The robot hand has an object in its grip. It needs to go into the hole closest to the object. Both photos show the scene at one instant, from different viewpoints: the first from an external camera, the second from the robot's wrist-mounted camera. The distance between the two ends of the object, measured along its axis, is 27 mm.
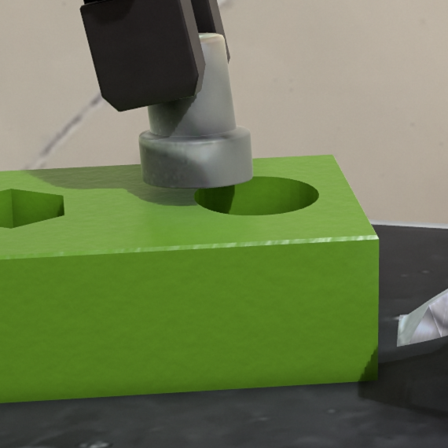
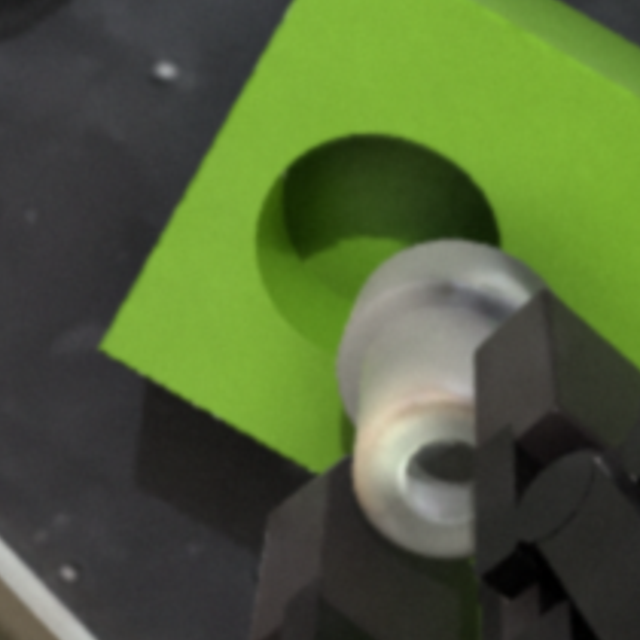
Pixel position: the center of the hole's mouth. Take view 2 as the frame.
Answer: (377, 251)
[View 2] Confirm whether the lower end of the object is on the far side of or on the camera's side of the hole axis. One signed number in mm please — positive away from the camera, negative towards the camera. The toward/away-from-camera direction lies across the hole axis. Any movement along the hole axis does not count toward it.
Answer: 5
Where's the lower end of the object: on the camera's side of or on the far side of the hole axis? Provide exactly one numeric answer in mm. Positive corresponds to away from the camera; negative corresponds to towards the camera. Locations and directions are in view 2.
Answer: 5
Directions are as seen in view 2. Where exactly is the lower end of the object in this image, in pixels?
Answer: (461, 338)
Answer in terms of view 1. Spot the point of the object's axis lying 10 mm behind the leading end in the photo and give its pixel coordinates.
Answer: (195, 125)
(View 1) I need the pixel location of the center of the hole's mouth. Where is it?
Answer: (256, 195)
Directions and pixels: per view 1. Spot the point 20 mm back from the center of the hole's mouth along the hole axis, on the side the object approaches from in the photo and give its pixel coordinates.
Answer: (255, 90)
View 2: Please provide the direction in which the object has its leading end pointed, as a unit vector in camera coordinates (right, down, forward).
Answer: [0.17, -0.35, 0.92]
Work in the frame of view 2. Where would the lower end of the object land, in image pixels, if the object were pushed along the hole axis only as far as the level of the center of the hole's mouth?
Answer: (463, 329)
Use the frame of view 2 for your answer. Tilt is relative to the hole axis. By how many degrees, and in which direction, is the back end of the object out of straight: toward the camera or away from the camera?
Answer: 8.3°, away from the camera
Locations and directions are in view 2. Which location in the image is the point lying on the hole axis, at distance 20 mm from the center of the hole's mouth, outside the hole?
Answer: (351, 318)
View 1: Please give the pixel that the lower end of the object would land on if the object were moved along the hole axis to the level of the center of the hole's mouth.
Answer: (198, 194)
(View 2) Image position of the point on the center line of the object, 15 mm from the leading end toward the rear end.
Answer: (436, 415)
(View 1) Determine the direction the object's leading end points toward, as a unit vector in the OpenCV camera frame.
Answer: [0.04, 0.98, 0.18]
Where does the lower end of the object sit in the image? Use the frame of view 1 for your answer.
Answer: (197, 179)
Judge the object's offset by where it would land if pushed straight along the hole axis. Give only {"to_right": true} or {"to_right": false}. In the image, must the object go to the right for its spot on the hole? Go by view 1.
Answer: {"to_right": true}
